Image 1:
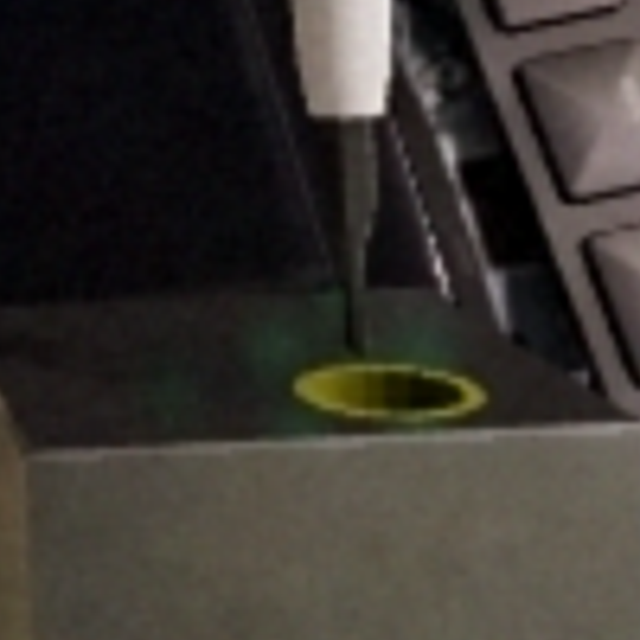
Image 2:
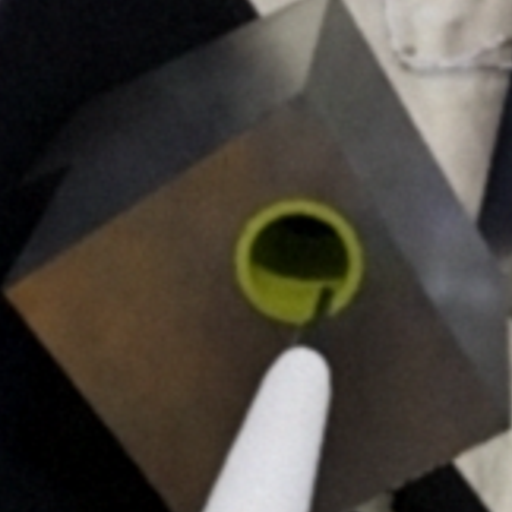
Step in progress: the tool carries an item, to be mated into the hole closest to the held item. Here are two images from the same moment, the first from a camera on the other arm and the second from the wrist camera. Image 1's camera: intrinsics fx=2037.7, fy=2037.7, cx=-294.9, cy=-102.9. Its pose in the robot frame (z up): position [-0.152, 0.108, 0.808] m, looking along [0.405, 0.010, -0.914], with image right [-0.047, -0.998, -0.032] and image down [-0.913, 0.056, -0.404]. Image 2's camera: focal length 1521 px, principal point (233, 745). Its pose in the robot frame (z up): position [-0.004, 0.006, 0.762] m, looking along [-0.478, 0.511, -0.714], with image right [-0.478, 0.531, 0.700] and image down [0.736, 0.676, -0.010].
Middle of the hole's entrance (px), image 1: (387, 390)
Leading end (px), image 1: (357, 367)
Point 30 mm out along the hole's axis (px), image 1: (379, 1)
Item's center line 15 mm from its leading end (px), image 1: (348, 168)
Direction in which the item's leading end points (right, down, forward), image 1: [0.04, 1.00, -0.03]
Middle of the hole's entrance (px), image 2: (298, 263)
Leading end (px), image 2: (329, 286)
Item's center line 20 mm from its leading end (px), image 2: (300, 376)
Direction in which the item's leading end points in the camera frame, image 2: [0.19, -0.66, 0.72]
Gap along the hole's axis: 2.6 mm
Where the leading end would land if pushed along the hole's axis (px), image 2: (331, 276)
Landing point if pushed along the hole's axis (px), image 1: (358, 401)
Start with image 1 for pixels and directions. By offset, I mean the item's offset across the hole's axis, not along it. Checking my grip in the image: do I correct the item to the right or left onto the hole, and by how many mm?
Right, 2.2 mm
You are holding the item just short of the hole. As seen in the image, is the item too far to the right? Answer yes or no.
No
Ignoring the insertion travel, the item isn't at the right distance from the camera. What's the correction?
Move it farther from the camera.
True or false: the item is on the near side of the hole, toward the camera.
True
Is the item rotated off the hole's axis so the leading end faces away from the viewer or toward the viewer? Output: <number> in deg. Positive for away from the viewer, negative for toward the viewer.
-4
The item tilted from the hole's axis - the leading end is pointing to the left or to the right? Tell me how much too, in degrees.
1 degree right
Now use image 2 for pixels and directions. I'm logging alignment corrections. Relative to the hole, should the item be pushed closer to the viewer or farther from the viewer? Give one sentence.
It should be pushed closer to the viewer.
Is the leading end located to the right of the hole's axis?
Yes
